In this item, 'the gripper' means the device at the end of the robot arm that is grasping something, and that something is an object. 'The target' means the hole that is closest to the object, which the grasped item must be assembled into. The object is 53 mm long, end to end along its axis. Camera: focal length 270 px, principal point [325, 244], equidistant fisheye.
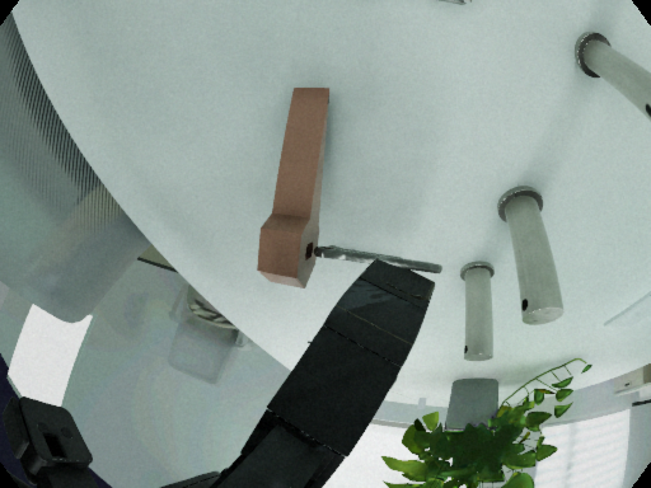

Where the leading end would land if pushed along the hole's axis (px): [311, 250]
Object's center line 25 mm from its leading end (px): [373, 259]
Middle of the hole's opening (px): [309, 250]
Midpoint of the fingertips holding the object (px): [406, 267]
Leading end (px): [314, 250]
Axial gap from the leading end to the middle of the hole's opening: 0.001 m
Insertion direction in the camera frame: [-0.97, -0.15, 0.19]
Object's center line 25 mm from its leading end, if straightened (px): [373, 260]
